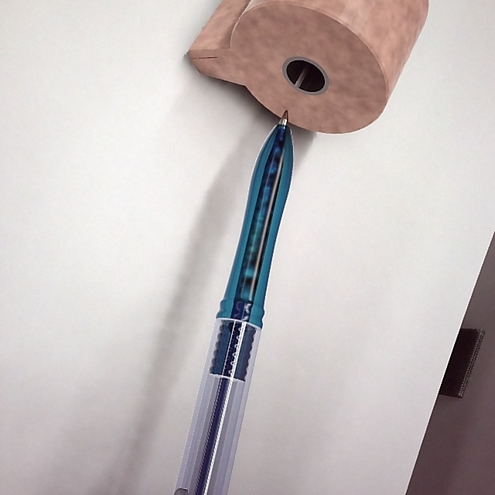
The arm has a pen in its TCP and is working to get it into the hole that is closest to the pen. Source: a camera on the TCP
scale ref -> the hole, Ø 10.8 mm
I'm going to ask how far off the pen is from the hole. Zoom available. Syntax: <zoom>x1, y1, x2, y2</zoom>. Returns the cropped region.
<zoom>160, 30, 360, 230</zoom>
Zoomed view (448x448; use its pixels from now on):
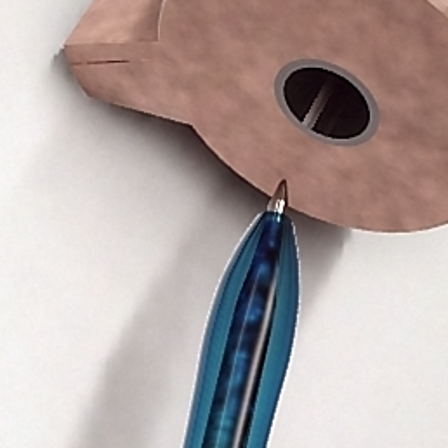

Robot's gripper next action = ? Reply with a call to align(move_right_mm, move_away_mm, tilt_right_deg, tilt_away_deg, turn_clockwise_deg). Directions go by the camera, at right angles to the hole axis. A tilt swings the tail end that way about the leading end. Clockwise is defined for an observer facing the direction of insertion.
align(0.0, -0.3, -14, 1, 0)
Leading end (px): x=284, y=179
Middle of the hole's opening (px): x=326, y=104
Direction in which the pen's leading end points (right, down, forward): [0.21, -0.92, 0.33]
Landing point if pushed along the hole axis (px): x=325, y=105
